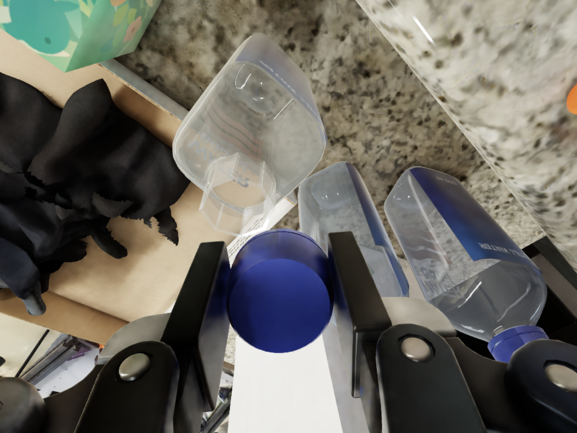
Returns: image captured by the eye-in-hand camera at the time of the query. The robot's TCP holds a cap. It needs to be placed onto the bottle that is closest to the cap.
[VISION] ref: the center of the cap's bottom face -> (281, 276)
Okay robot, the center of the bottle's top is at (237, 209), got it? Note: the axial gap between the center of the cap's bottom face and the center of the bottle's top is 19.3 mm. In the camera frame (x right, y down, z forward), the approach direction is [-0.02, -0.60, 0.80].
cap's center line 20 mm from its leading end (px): (279, 304)
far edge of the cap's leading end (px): (274, 322)
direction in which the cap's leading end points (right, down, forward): [0.00, -0.16, 0.99]
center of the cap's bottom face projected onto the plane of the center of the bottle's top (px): (281, 236)

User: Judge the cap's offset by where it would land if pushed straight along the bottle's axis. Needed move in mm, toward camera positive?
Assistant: 10.6 mm

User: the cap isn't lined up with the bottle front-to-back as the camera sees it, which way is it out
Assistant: back, away from the camera

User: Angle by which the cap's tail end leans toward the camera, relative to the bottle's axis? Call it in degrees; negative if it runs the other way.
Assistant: 27

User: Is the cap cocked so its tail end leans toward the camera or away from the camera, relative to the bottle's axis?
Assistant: toward

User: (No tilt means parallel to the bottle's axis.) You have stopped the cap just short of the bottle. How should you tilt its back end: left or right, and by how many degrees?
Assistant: Right, 4°
